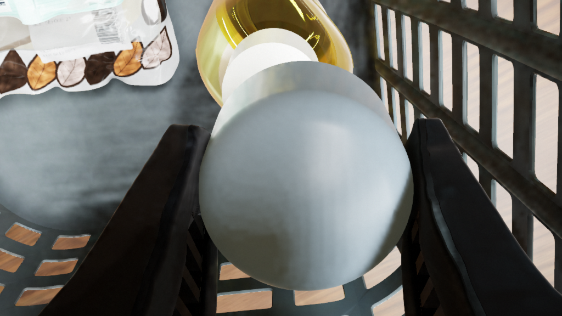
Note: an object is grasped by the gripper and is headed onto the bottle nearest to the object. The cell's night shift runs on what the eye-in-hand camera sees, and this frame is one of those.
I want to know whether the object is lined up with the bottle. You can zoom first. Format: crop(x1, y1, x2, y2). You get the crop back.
crop(210, 0, 500, 290)
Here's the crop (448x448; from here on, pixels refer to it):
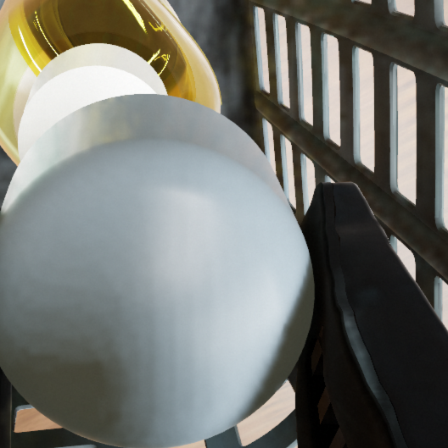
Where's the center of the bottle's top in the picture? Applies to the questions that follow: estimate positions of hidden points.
(95, 146)
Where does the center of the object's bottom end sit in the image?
(143, 233)
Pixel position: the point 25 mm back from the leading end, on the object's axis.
(147, 326)
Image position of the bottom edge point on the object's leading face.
(141, 359)
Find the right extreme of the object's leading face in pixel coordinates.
(286, 234)
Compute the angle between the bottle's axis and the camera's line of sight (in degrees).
15 degrees
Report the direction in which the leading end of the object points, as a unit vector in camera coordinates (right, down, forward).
[0.02, -0.36, 0.93]
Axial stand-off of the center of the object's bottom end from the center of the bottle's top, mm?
Unclear from nearly end-on: roughly 41 to 57 mm. A side view would settle it.
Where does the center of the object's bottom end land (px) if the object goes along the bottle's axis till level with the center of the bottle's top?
(136, 131)
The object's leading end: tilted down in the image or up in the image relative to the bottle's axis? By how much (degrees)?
0 degrees
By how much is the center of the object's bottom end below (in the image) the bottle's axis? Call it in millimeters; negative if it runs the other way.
-2.7
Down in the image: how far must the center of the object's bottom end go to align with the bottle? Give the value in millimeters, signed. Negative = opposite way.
2.7
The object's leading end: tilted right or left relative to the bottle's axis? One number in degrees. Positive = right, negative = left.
1
